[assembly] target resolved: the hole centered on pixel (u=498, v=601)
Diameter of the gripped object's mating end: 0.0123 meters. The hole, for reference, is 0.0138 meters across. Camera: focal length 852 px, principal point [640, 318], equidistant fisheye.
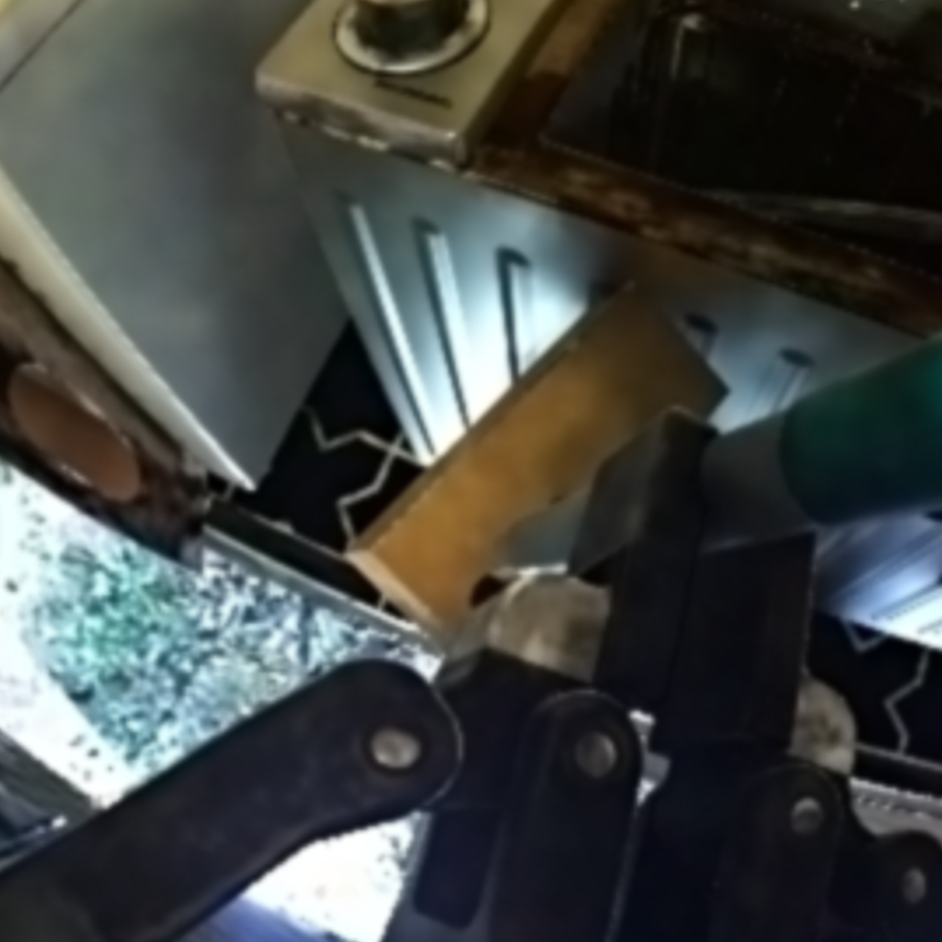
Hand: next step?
Swing the gripped object's rear end 3° down in the image, pivoting on its leading end. Shift the gripped object 11.0 mm down in the image and 4.7 mm away from the camera. Then push it straight in.
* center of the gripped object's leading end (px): [513, 551]
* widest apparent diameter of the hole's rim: 59 px
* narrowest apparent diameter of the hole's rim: 56 px
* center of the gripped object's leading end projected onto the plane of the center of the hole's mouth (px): [478, 554]
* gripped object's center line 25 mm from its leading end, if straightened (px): [565, 546]
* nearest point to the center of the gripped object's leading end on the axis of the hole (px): [536, 603]
